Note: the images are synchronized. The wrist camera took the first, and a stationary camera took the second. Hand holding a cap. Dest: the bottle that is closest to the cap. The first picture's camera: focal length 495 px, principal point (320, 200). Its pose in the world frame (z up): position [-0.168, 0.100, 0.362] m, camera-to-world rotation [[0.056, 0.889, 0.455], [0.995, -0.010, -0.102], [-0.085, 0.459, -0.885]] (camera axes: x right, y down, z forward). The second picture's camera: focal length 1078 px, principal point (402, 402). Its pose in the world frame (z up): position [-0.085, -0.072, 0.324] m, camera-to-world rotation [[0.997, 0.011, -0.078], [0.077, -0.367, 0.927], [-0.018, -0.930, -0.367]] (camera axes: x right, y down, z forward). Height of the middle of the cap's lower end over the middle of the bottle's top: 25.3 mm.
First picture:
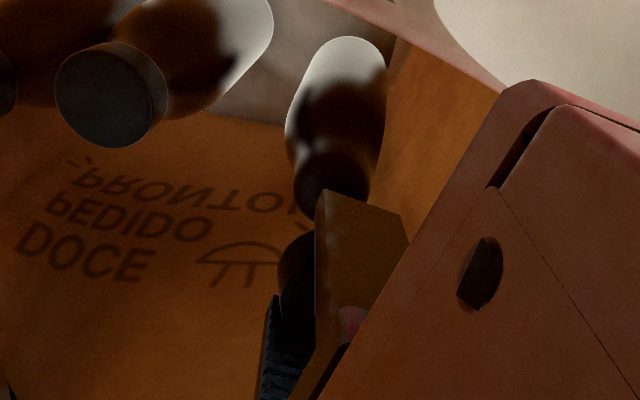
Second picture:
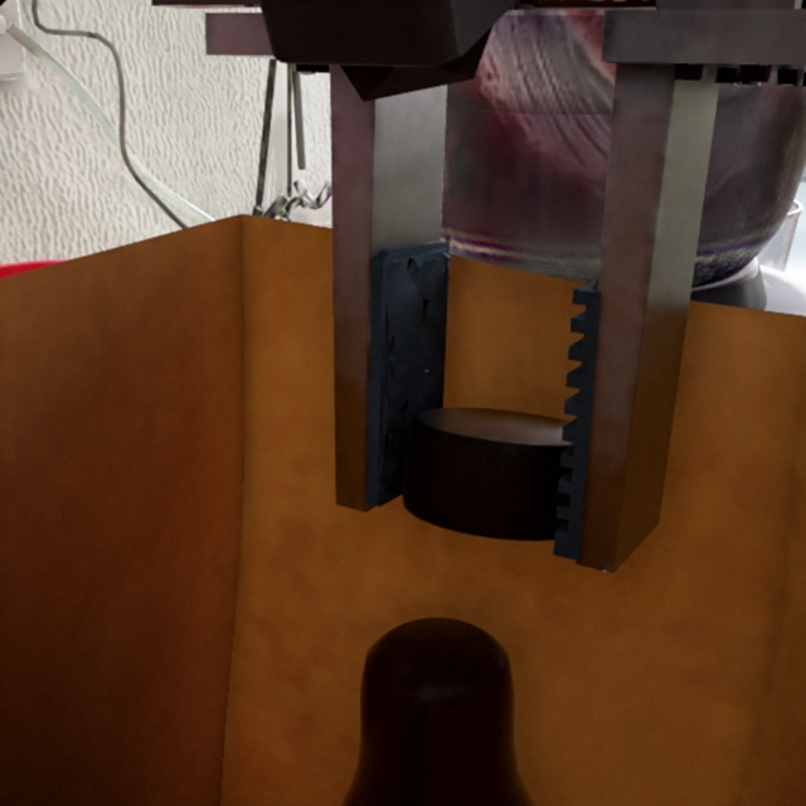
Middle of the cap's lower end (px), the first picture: (329, 267)
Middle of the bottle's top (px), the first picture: (329, 199)
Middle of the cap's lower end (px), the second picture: (496, 513)
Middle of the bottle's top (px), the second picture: (436, 645)
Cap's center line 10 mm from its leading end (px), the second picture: (503, 454)
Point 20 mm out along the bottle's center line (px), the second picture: (436, 544)
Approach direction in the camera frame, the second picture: [0.02, 0.93, 0.37]
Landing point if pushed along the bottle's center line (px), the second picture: (494, 643)
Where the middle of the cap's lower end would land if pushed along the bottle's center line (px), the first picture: (334, 224)
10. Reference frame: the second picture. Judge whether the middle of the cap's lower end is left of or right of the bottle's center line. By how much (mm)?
10.0 mm right
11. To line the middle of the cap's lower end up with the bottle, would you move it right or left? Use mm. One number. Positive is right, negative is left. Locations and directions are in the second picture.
-10.0
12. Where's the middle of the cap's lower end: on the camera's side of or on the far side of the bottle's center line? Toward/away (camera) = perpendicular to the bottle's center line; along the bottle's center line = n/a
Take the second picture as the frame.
Far side
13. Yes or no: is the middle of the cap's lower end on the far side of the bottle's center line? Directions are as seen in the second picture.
Yes
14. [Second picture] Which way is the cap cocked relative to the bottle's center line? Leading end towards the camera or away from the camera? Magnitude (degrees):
12° towards
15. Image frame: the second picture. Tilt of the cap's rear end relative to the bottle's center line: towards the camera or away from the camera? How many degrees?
12° away
